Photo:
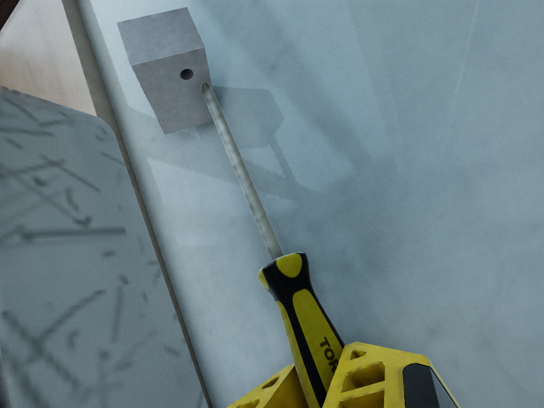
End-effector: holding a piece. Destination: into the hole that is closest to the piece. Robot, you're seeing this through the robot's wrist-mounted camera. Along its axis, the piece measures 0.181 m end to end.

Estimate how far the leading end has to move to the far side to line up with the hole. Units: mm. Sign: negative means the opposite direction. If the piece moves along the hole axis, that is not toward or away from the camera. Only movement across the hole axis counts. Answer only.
-3
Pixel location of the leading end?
x=204, y=83
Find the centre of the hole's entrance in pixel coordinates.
x=186, y=74
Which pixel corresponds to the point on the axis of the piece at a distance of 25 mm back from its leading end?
x=221, y=124
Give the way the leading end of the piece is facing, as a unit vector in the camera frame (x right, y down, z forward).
[-0.39, -0.87, 0.31]
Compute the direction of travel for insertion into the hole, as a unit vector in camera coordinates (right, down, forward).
[-0.38, -0.87, 0.32]
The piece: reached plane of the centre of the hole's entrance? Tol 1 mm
No
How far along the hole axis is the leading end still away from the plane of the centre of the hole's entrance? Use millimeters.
5 mm
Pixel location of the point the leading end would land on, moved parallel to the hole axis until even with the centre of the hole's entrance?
x=200, y=75
